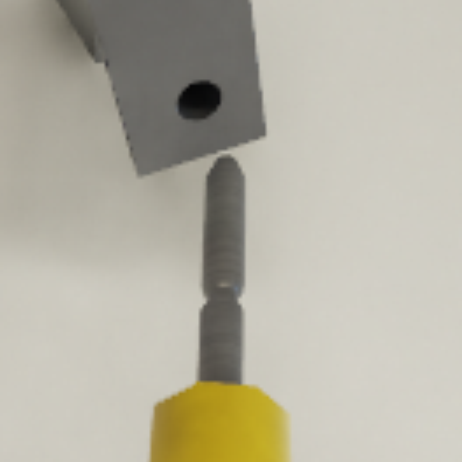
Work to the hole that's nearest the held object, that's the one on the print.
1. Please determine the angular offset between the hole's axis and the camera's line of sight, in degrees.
42°
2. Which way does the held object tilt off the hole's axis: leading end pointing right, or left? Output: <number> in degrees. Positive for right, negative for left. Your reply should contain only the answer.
12
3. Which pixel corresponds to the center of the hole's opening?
[199, 101]
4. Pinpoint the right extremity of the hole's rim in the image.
[221, 92]
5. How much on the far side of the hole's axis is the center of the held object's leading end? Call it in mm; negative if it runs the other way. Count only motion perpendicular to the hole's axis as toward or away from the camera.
2
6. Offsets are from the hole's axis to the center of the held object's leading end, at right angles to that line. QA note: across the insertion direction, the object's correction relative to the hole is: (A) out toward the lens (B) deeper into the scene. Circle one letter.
A
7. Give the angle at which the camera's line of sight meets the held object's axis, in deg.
40°
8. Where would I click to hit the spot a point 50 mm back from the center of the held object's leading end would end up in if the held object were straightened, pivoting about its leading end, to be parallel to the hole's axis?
[309, 446]
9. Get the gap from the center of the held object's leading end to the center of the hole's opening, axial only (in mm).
12 mm
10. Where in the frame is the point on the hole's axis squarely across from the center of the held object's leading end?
[215, 156]
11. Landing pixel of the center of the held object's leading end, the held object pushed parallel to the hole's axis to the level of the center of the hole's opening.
[209, 108]
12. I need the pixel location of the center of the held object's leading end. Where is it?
[226, 163]
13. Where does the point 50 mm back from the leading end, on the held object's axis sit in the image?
[218, 440]
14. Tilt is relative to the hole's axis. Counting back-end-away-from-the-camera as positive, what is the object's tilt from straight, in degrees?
-7 degrees
